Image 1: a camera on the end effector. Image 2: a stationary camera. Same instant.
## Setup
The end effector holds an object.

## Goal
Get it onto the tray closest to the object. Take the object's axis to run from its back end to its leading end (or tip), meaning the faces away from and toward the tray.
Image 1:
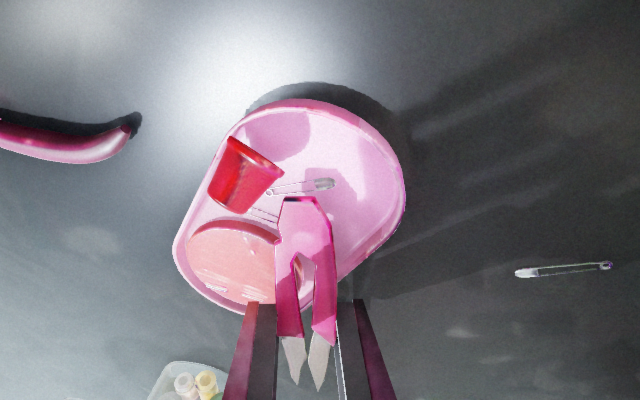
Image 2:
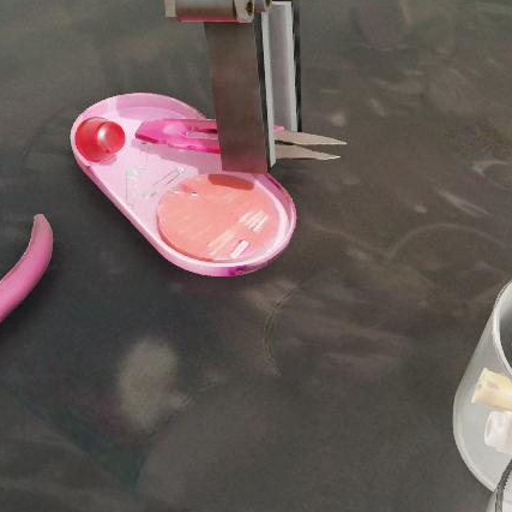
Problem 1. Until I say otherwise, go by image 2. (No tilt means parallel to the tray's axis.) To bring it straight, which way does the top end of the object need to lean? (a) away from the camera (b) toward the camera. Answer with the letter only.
b
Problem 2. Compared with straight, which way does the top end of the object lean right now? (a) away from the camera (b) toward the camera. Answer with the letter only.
a
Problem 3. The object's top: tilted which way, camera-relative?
Away from the camera.
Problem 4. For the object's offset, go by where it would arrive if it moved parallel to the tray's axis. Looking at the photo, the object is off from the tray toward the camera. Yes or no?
No
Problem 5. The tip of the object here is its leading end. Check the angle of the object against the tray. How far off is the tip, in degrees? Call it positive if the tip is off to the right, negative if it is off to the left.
+10°
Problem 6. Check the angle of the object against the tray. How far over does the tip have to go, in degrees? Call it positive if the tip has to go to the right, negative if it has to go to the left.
-10°
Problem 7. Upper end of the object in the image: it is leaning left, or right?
left
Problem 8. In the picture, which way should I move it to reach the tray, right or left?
left
